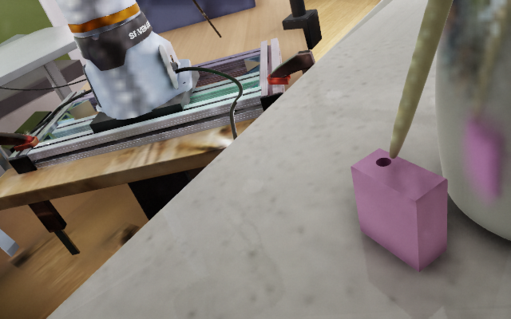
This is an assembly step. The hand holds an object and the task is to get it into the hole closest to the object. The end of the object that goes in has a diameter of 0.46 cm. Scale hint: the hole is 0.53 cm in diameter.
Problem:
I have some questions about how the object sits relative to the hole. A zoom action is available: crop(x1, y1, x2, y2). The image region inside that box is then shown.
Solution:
crop(360, 90, 460, 190)
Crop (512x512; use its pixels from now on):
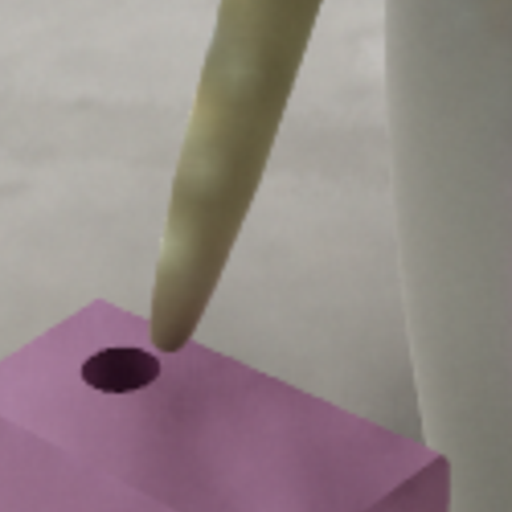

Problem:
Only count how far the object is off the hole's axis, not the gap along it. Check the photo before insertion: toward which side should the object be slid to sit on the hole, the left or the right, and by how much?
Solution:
The left, 3.1 mm

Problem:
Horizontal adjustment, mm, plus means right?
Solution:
-3.1 mm

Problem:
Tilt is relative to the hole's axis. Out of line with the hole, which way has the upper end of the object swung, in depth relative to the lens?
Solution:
Toward the lens

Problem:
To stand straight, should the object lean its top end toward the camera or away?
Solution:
away

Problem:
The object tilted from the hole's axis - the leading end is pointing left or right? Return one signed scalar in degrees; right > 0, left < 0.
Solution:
-15

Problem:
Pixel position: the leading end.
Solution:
(165, 345)

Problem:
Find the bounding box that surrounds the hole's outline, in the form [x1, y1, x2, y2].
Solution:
[80, 346, 160, 392]

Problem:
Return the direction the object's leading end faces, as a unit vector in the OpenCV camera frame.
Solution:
[0.04, 0.69, 0.72]

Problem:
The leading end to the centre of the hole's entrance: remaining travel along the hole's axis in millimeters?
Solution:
1.9 mm

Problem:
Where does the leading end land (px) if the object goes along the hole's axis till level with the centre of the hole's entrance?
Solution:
(167, 367)

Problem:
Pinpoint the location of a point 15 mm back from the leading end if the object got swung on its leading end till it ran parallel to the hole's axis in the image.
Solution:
(150, 160)
